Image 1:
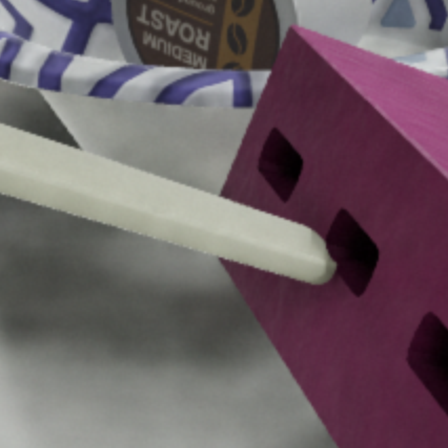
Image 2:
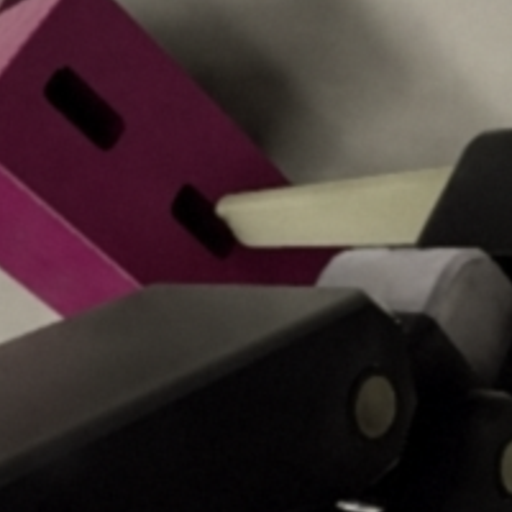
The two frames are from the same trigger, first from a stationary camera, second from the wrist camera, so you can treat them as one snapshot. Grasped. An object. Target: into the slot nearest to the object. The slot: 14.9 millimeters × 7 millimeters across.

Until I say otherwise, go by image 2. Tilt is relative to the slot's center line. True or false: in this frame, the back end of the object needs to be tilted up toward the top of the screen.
True

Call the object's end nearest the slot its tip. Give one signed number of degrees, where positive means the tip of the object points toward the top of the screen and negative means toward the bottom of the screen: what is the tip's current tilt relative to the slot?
3.6

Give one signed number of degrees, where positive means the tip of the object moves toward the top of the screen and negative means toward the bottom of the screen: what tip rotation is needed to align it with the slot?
-3.6

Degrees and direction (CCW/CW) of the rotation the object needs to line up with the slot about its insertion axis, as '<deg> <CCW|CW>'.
5.0 CCW

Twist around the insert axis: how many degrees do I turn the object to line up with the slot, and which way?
5.0°, counterclockwise

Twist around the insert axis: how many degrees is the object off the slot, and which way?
5.0°, clockwise

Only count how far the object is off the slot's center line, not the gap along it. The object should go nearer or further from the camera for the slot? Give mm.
Nearer, 5.4 mm.

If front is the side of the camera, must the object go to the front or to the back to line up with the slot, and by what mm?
To the front, 5.4 mm.

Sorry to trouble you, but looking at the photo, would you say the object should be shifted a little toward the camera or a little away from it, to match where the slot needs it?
toward
